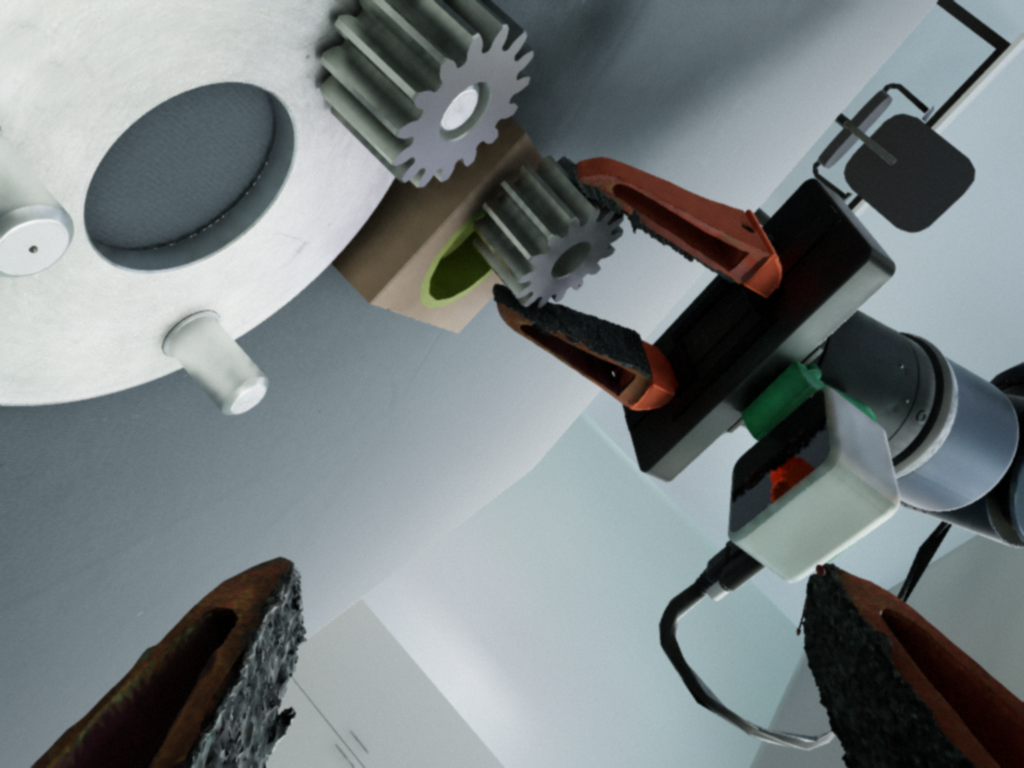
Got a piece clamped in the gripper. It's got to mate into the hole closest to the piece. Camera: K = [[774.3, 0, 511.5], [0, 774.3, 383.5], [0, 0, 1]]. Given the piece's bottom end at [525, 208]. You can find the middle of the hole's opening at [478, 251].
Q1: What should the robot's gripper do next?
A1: Tilt the piece's back end 4.8° toward the top of the picture and 10.6° further from the camera, pivoting on its leading end. Move the piece 21.3 mm toward the bottom of the picture and 14.2 mm further from the camera. Then slide it straight in.
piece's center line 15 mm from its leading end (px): [552, 239]
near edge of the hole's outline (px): [458, 236]
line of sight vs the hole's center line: 69.8°
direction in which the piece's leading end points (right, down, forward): [-0.57, -0.74, 0.36]
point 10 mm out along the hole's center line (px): [498, 270]
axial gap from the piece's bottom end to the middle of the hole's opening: 6.8 mm
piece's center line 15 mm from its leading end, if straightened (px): [557, 238]
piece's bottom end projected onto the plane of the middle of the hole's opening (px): [511, 194]
